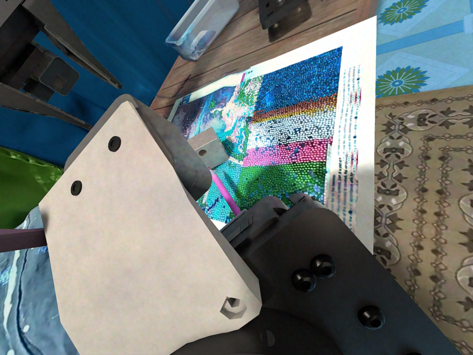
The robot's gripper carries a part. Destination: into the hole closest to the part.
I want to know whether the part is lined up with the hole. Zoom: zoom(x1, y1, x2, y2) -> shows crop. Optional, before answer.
zoom(160, 100, 260, 200)
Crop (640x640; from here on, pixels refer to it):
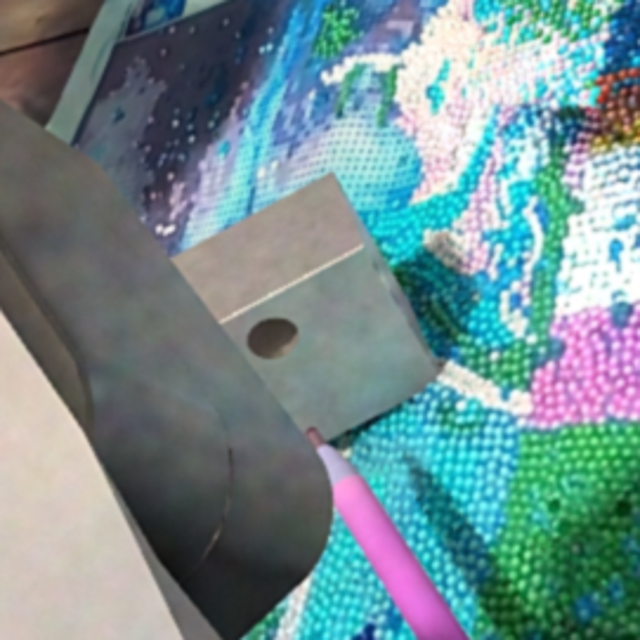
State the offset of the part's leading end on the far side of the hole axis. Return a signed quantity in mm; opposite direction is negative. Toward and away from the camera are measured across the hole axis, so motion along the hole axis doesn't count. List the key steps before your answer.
Leading end at (310, 431), hole at (273, 338)
Gap along the axis ≈ 18.7 mm
Pushed straight in, it lands at (290, 366)
Its miss has a component of 30.9 px to the far side
Scale that way ≈ 3.83 px/mm
Offset = 30.9 / 3.83 = 8.1 mm
Final answer: 8.1
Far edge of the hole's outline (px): (279, 357)
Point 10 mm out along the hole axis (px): (284, 372)
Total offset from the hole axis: 8.2 mm
